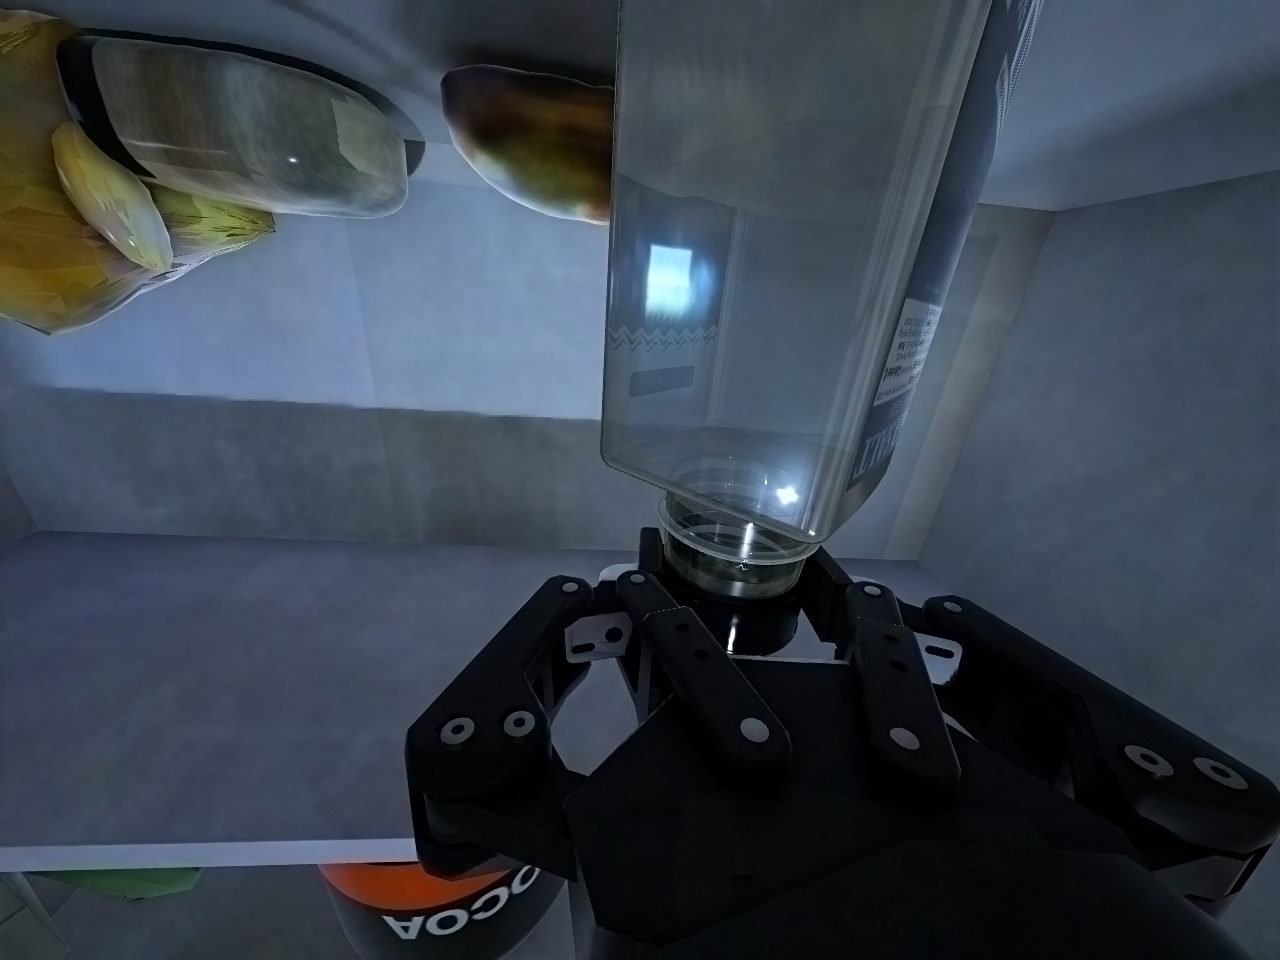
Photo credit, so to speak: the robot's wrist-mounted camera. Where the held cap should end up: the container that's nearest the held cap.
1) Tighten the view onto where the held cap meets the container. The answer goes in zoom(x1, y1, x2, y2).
zoom(590, 400, 850, 660)
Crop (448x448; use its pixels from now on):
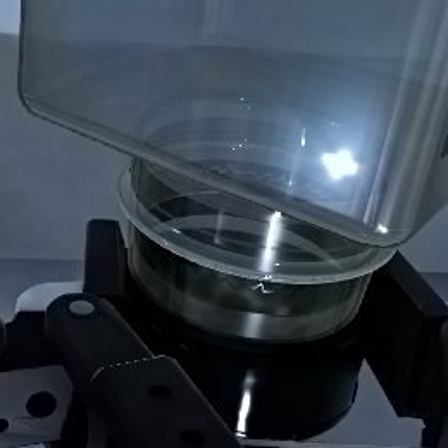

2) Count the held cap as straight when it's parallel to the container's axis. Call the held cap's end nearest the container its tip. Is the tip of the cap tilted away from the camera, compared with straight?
Yes

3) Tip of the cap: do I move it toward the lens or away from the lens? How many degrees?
Toward the lens, 4.9°

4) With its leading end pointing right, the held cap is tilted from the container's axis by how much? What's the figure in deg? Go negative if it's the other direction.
-1.3

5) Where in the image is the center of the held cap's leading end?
[239, 282]

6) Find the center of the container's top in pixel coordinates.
[241, 268]

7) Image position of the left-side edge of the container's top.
[129, 243]

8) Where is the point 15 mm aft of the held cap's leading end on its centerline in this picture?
[229, 342]

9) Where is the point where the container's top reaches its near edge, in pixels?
[227, 338]

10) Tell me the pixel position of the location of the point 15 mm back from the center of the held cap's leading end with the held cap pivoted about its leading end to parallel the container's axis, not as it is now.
[228, 339]

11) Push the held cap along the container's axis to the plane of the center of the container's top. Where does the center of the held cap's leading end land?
[242, 268]
